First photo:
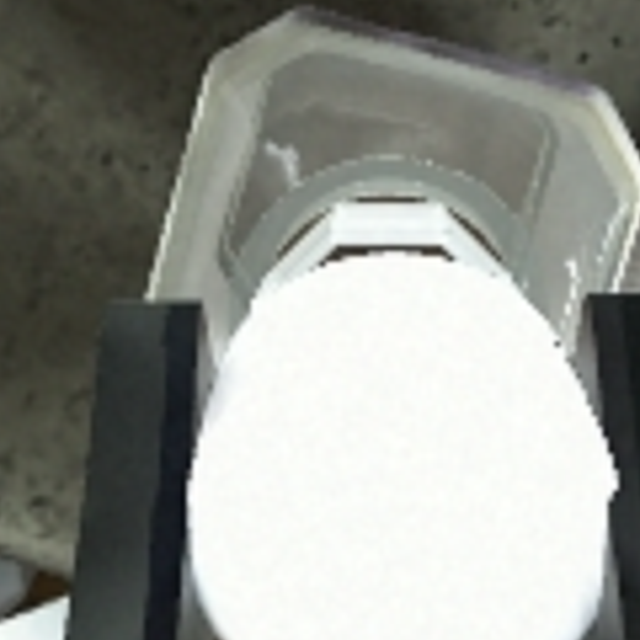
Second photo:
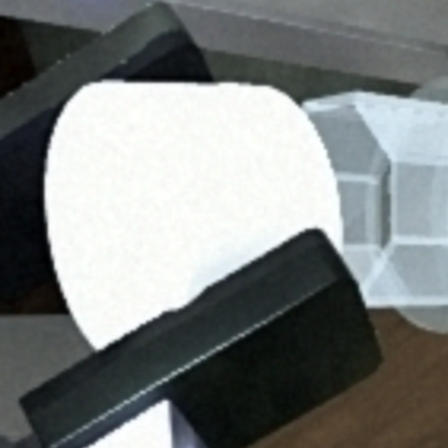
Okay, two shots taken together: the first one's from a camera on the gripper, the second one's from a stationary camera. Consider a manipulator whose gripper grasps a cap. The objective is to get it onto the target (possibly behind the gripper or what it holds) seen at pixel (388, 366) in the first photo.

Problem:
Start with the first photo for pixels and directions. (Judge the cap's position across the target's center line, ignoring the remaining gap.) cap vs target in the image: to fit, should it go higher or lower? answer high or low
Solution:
high
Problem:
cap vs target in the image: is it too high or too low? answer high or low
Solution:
low
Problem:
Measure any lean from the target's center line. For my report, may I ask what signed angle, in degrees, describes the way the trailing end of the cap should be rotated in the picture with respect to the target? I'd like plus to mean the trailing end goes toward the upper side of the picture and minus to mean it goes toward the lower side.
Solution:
+4°
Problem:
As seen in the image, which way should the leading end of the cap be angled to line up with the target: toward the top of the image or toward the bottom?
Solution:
bottom
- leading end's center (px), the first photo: (393, 437)
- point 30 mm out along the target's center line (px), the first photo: (390, 466)
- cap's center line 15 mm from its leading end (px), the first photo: (399, 507)
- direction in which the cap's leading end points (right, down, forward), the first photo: [-0.01, -0.22, 0.98]
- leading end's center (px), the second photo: (262, 229)
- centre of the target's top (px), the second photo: (330, 204)
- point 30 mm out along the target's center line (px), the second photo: (114, 189)
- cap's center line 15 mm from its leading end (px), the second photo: (154, 232)
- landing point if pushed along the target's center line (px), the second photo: (317, 231)
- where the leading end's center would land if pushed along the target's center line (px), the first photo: (392, 410)
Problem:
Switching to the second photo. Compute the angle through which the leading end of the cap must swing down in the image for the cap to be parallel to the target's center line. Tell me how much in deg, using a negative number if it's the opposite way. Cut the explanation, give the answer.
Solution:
4
